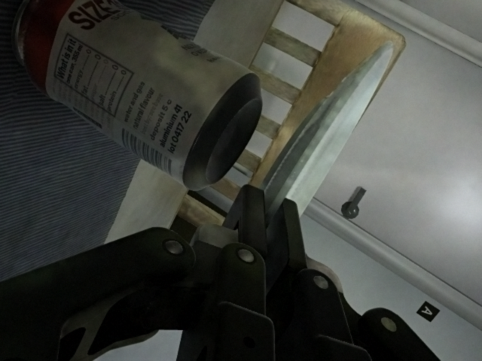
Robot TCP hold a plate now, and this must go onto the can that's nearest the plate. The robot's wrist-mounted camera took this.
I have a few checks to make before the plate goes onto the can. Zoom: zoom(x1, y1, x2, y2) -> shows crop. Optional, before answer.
zoom(120, 0, 400, 280)
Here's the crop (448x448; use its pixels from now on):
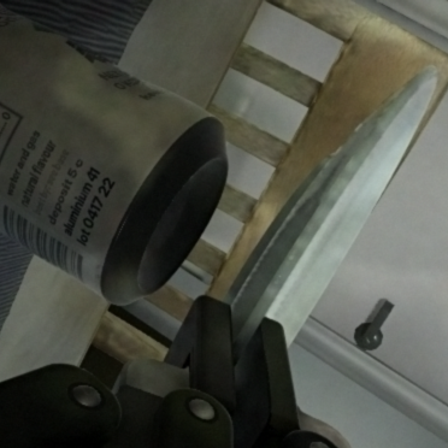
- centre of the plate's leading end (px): x=265, y=270
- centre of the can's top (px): x=180, y=230
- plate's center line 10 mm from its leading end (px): x=294, y=289
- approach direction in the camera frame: [-0.82, -0.54, 0.21]
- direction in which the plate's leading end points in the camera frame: [-0.82, -0.53, 0.20]
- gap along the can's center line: 30 mm
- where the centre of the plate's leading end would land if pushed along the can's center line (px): x=180, y=216
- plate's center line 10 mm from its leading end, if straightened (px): x=294, y=289
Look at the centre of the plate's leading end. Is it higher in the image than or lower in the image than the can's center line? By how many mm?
higher, 4 mm
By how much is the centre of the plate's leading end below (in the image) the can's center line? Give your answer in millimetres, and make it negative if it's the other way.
-4
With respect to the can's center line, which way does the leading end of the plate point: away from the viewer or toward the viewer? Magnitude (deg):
toward, 0.4 degrees
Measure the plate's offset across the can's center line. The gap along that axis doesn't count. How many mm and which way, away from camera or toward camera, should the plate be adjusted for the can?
8 mm away from the camera.
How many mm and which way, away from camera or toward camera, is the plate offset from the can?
8 mm toward the camera.
